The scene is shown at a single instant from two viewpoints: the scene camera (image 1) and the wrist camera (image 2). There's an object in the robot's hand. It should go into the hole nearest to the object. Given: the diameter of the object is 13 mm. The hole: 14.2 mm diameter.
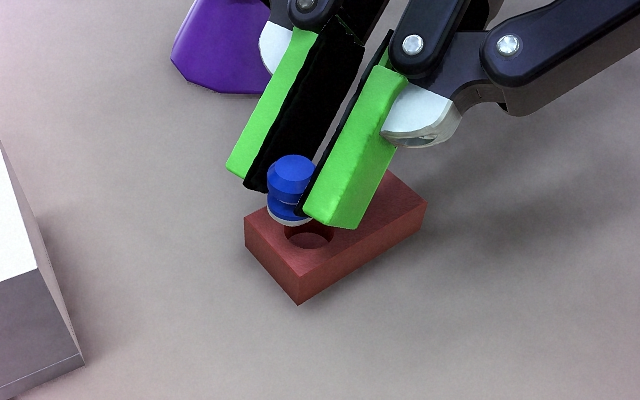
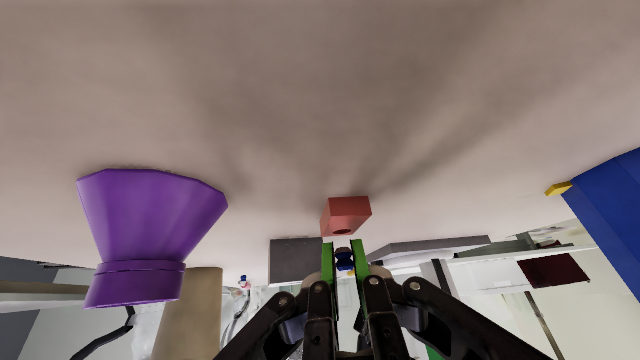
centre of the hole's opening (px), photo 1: (309, 229)
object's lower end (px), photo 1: (292, 212)
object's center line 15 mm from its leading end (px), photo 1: (294, 170)
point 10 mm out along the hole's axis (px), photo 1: (311, 204)
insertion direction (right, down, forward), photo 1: [-0.06, 0.69, 0.72]
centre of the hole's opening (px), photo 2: (341, 231)
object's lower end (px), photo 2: (342, 247)
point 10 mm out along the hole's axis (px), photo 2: (344, 245)
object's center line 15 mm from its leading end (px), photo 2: (345, 269)
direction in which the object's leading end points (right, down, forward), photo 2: [-0.11, -0.87, 0.48]
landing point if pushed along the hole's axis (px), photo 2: (340, 233)
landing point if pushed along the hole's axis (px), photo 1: (291, 239)
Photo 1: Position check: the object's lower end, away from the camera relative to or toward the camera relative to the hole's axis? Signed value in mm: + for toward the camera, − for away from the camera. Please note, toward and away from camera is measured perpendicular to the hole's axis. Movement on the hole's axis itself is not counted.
4
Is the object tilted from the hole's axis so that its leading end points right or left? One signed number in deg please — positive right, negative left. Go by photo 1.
0
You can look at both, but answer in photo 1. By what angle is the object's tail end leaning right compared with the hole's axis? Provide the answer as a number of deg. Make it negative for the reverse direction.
0
